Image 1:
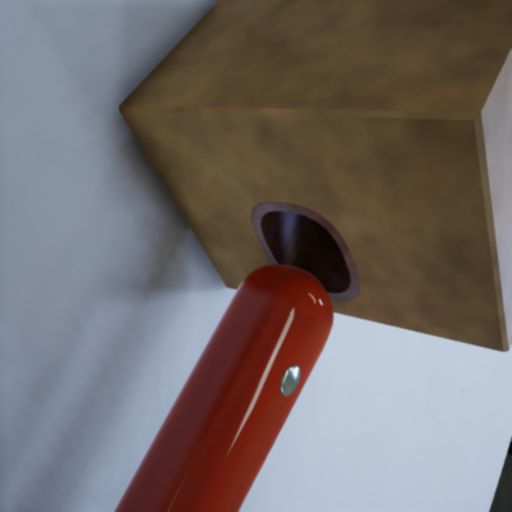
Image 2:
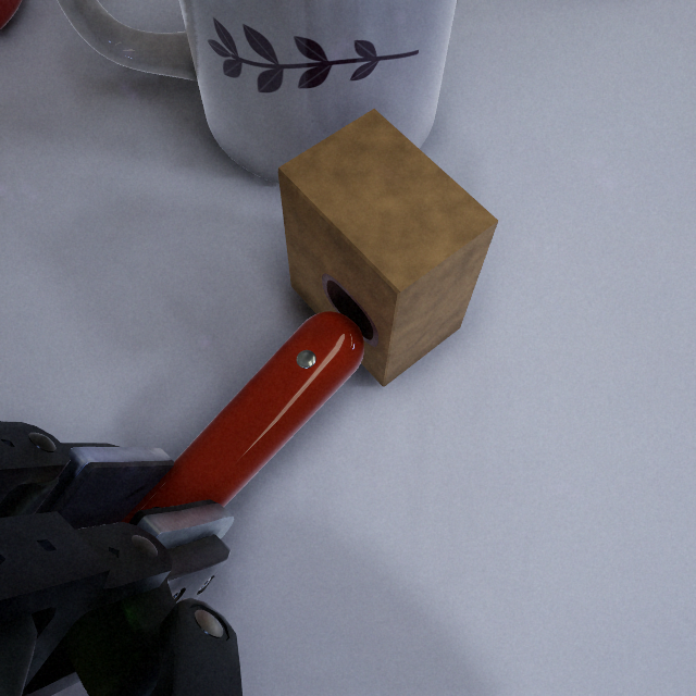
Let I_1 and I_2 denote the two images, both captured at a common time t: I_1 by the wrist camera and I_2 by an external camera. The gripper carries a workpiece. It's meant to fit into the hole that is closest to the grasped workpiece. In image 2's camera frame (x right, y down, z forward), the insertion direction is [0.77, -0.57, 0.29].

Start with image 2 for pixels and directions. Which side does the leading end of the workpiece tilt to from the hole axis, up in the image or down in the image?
up
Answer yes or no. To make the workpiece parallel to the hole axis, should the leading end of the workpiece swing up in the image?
no
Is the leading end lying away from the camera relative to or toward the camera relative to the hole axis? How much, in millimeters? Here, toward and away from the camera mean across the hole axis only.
1.0 mm toward
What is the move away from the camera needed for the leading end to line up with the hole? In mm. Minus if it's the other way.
1.0
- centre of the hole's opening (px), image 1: (305, 254)
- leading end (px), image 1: (305, 274)
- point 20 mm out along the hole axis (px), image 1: (244, 357)
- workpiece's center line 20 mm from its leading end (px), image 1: (245, 384)
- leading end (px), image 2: (352, 322)
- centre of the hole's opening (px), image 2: (349, 310)
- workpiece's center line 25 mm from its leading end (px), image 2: (286, 392)
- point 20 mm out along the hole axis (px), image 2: (288, 354)
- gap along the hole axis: 1.7 mm
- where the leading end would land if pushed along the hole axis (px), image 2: (357, 319)
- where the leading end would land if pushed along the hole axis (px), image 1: (310, 267)
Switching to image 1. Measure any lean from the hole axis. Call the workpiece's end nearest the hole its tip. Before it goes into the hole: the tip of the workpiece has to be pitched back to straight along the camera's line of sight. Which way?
Away from the lens
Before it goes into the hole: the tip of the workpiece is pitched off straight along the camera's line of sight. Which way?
Toward the lens
